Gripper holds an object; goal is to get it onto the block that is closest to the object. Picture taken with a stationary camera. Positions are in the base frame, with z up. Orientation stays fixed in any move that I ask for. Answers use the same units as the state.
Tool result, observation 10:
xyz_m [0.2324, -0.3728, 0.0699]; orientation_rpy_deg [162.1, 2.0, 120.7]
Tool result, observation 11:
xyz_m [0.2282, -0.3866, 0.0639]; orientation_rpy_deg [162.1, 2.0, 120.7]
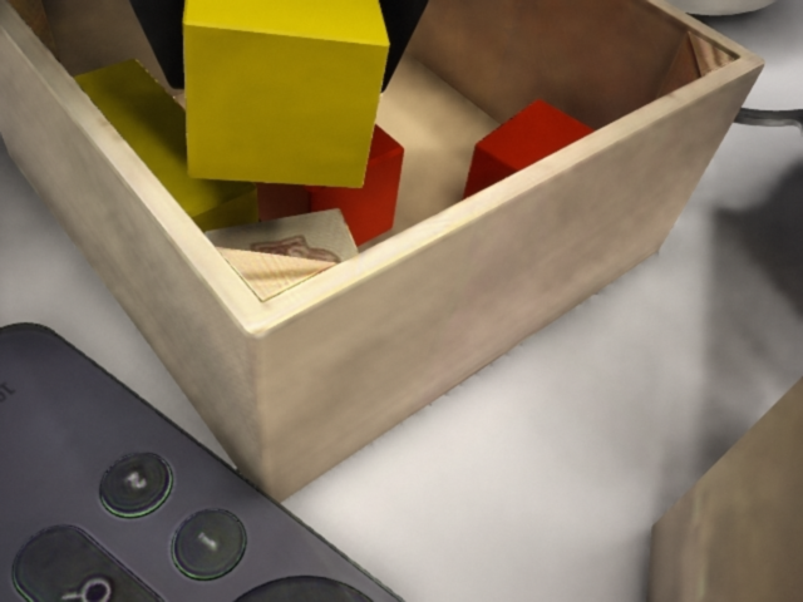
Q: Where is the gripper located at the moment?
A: [0.2282, -0.3866, 0.0639]

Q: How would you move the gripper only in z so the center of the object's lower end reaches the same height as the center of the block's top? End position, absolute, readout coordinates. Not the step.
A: [0.2282, -0.3866, 0.0384]

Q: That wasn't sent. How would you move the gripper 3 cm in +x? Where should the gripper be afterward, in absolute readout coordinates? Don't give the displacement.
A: [0.2582, -0.3866, 0.0639]
